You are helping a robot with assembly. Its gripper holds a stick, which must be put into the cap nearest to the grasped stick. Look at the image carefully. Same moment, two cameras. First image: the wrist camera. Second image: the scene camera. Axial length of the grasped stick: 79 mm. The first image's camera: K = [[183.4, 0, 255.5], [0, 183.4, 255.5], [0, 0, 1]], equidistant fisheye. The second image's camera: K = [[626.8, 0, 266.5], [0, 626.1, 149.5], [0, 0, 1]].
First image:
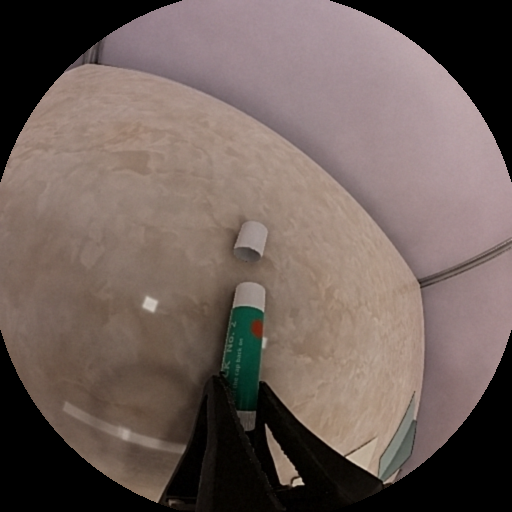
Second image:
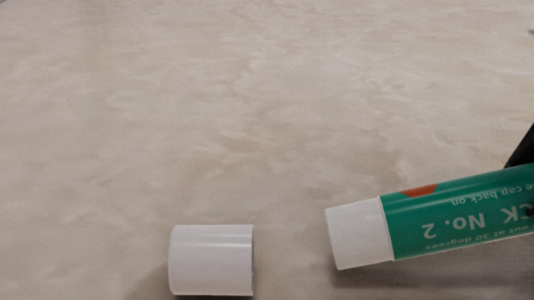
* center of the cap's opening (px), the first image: [247, 254]
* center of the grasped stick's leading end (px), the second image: [331, 239]
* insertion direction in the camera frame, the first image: [0.22, -0.84, 0.50]
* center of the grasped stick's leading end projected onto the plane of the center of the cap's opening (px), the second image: [253, 239]
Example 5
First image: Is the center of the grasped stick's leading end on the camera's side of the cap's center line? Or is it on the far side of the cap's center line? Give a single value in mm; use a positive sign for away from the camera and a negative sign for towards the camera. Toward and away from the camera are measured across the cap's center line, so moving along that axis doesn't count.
2
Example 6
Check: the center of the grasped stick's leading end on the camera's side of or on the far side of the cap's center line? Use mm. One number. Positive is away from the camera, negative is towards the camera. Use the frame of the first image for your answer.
2
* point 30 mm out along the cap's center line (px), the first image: [234, 297]
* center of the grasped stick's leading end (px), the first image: [250, 290]
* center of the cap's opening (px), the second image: [252, 259]
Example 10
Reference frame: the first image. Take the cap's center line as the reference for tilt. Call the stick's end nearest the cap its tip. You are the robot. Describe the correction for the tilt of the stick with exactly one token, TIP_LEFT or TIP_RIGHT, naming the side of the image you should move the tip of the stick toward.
TIP_RIGHT
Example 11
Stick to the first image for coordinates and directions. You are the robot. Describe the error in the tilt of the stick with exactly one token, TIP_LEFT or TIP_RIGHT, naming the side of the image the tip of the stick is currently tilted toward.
TIP_LEFT
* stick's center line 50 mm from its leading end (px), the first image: [240, 372]
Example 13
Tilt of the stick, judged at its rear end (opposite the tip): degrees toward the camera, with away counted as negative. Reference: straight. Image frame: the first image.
13°
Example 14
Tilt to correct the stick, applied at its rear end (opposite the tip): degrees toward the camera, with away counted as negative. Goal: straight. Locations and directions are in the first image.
-13°
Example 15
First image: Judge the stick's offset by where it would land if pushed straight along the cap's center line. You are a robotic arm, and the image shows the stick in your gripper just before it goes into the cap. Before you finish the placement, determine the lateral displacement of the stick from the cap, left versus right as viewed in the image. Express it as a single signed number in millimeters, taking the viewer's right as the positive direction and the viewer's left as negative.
+8 mm
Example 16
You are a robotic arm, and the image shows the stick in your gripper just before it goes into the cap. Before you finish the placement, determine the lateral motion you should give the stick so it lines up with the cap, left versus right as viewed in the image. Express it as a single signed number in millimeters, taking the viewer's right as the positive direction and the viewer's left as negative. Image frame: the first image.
-8 mm
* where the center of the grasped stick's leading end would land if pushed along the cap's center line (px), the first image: [258, 259]
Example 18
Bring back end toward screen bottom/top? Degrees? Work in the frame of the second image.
Toward screen bottom, 12°
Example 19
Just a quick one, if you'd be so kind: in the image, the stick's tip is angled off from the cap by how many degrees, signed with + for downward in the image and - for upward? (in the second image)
+12°
